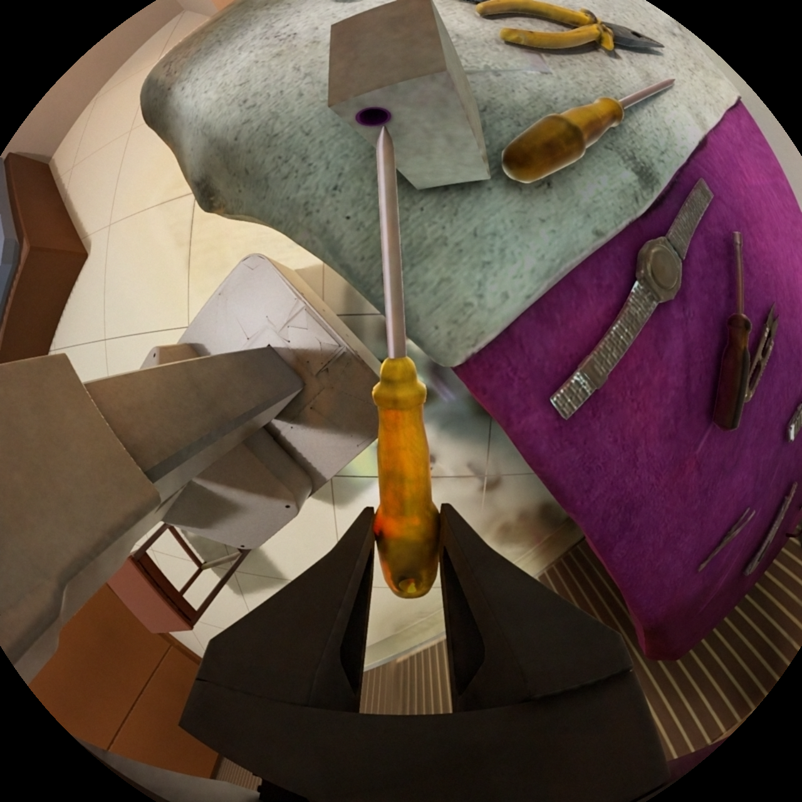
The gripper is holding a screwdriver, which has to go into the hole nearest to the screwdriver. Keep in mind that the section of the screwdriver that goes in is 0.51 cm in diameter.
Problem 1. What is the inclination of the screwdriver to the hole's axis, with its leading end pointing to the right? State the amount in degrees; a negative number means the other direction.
1
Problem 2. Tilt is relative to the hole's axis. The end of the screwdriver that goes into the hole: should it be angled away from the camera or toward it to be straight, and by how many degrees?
Away from the camera, 4°
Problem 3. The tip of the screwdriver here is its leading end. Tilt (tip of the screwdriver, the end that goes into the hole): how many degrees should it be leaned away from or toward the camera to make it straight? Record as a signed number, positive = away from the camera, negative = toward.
4°
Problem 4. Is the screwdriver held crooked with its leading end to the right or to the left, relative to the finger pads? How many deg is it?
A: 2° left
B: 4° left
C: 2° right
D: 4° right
B
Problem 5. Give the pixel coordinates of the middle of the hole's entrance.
x=373, y=117
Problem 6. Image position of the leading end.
x=384, y=126
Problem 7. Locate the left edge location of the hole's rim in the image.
x=358, y=118
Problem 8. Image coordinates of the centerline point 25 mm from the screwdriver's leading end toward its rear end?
x=388, y=199
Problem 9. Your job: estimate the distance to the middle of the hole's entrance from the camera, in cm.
10.8 cm
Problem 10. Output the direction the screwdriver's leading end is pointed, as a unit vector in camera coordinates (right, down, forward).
[-0.05, -0.96, -0.29]
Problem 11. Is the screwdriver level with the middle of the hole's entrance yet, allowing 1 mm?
No
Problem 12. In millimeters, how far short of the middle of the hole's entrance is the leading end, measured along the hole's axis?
4.1 mm
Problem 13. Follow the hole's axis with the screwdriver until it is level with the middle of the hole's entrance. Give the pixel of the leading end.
x=383, y=116
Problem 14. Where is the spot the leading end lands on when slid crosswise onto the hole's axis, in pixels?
x=373, y=127
